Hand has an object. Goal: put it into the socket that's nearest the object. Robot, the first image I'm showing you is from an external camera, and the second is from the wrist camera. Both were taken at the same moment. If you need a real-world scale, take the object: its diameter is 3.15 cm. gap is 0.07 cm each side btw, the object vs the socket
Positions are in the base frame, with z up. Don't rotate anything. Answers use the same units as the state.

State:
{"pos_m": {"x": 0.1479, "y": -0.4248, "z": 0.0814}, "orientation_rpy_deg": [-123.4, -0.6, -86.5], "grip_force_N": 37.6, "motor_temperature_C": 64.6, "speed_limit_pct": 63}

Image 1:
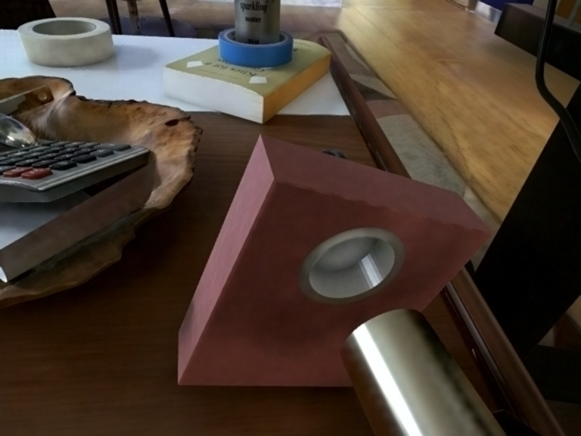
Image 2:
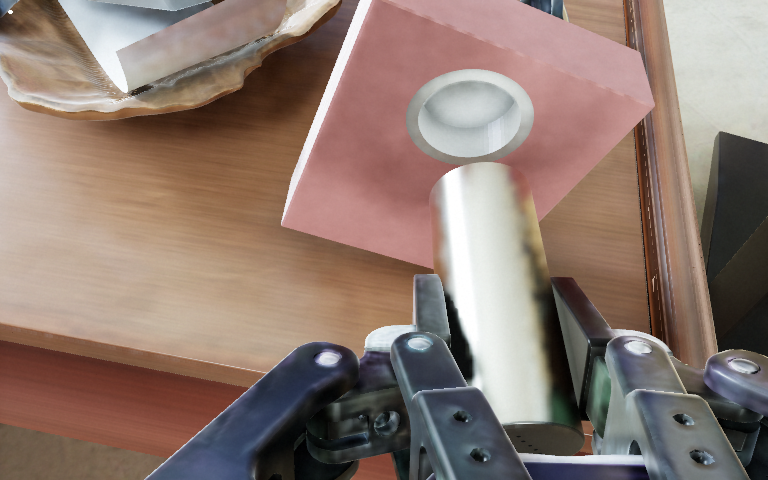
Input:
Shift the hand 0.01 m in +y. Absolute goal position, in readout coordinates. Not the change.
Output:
{"x": 0.1479, "y": -0.4148, "z": 0.0814}
